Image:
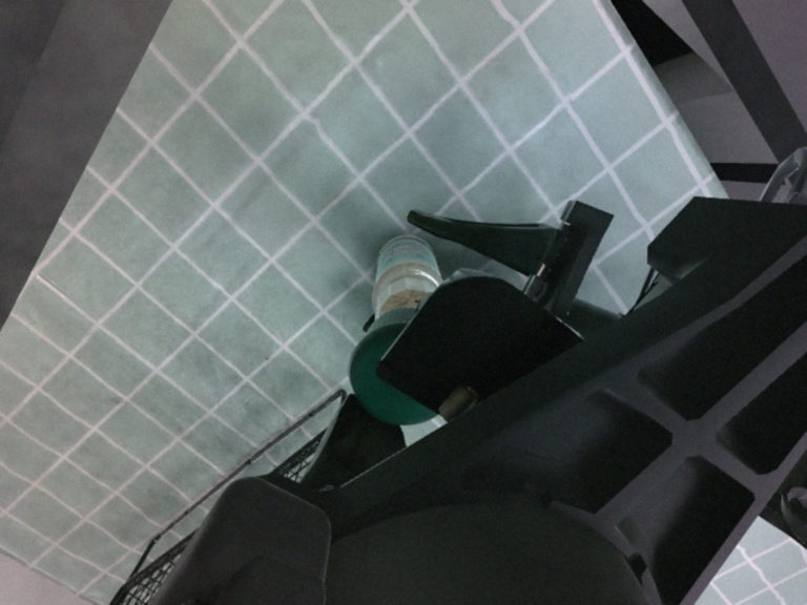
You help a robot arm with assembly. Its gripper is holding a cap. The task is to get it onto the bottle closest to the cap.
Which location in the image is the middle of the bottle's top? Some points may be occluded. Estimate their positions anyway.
(411, 321)
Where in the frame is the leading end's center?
(408, 348)
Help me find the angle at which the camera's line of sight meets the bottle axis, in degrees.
22.8°
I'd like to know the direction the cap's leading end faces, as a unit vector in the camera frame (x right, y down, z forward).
[0.05, -0.31, 0.95]
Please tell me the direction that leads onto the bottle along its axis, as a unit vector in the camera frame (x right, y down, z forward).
[-0.02, -0.34, 0.94]
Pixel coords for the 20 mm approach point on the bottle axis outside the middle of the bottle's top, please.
(413, 342)
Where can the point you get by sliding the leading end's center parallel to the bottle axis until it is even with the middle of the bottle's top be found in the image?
(406, 326)
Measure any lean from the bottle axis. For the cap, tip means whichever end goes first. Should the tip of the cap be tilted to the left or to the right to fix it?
The tip should be tilted to the left.
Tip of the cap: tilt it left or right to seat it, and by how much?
Left by 4.0°
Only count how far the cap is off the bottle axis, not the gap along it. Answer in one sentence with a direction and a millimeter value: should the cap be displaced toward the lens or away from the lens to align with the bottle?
It should be displaced 2 mm toward the lens.
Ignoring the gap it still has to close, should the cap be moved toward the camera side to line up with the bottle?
Yes
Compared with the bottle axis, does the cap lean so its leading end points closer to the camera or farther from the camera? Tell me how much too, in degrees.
Farther, 2.0°
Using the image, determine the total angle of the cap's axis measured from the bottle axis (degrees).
4.5°
